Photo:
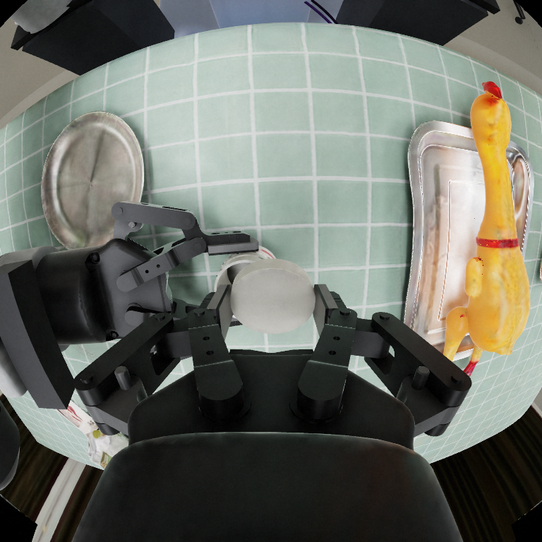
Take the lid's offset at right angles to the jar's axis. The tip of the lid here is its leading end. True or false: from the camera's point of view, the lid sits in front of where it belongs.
True

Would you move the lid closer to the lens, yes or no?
No

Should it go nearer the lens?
No

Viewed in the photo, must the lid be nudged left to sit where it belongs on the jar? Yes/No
Yes

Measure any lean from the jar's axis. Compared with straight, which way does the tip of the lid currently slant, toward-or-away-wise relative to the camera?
Toward the camera
